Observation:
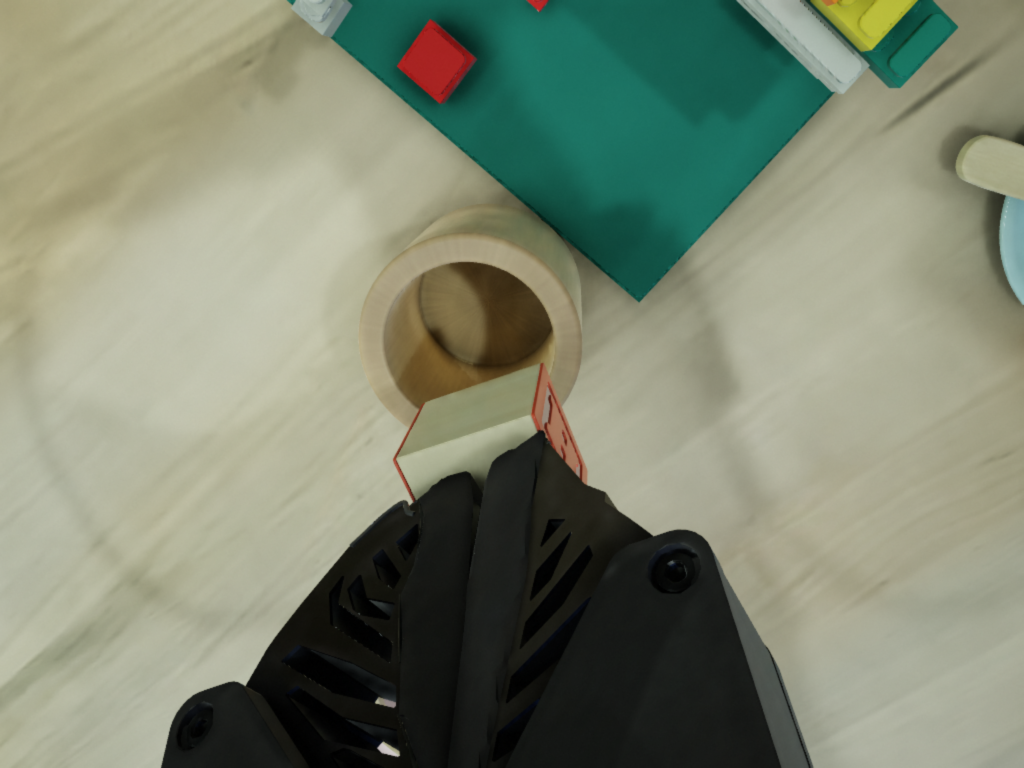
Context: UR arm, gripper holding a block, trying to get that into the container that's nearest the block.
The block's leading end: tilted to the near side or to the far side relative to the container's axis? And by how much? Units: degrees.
2 degrees to the near side
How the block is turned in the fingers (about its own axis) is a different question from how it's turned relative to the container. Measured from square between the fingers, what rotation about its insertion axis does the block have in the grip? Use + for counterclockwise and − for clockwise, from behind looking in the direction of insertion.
-4°
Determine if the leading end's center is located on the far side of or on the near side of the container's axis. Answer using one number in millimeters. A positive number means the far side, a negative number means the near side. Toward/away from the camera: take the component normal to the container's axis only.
+9.9
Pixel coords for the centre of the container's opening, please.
[468, 347]
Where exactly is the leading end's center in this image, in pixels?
[505, 436]
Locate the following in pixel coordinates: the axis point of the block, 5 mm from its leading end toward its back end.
[503, 446]
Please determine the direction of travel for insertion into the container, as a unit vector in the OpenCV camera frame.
[0.08, -0.35, 0.93]
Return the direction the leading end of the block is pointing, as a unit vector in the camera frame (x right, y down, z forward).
[0.10, -0.37, 0.92]
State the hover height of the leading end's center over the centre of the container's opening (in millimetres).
24.7
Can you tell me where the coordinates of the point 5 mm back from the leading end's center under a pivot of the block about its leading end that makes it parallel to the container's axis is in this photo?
[503, 446]
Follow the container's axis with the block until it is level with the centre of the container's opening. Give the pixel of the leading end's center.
[513, 398]
